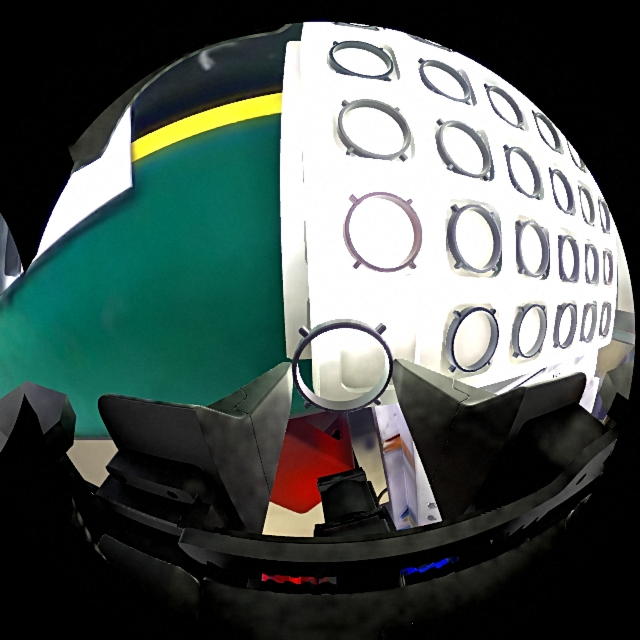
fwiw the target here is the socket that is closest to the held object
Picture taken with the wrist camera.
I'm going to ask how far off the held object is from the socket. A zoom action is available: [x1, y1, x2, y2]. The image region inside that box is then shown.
[150, 220, 420, 490]
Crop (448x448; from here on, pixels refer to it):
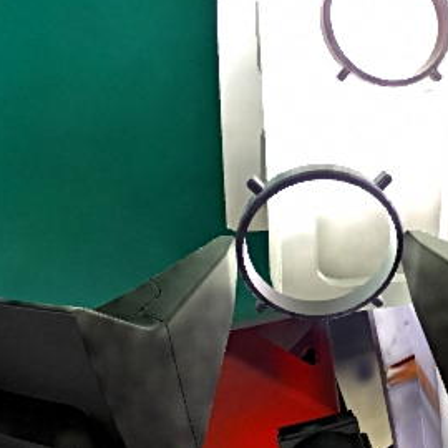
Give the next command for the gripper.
Swing the held object's rear end 6° to the right and 7° toward the top of the picture, pivoting on its leading end. Move the held object 27.9 mm to the right. Then slide it straight in.
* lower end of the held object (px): [318, 240]
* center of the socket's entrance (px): [385, 215]
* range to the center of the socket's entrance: 14.6 cm
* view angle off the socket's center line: 26°
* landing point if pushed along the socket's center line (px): [306, 218]
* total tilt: 9°
